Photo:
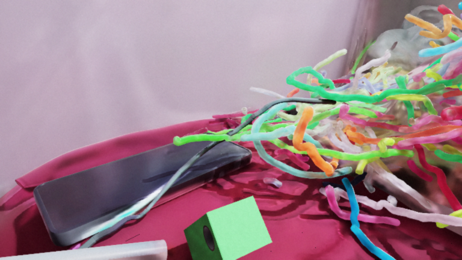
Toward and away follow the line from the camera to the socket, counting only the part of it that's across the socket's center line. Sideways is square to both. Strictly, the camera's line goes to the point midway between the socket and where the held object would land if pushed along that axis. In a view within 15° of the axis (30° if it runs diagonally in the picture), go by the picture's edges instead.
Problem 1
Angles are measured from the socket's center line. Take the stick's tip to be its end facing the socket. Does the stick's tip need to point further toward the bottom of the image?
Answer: No
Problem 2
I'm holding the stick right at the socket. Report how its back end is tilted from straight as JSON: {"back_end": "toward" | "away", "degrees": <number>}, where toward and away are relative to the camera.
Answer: {"back_end": "toward", "degrees": 11}
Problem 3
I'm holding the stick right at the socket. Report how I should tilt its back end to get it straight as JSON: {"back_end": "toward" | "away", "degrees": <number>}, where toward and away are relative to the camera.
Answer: {"back_end": "away", "degrees": 11}
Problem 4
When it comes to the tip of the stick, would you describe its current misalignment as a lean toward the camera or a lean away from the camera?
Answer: Away
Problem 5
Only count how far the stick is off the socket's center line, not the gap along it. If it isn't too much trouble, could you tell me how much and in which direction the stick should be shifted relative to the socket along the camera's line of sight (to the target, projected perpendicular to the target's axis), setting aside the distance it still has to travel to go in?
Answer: 2.3 mm toward the camera
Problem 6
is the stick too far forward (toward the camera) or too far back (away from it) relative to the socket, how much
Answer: too far back, 2.3 mm
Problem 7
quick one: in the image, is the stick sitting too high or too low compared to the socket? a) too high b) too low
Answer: a
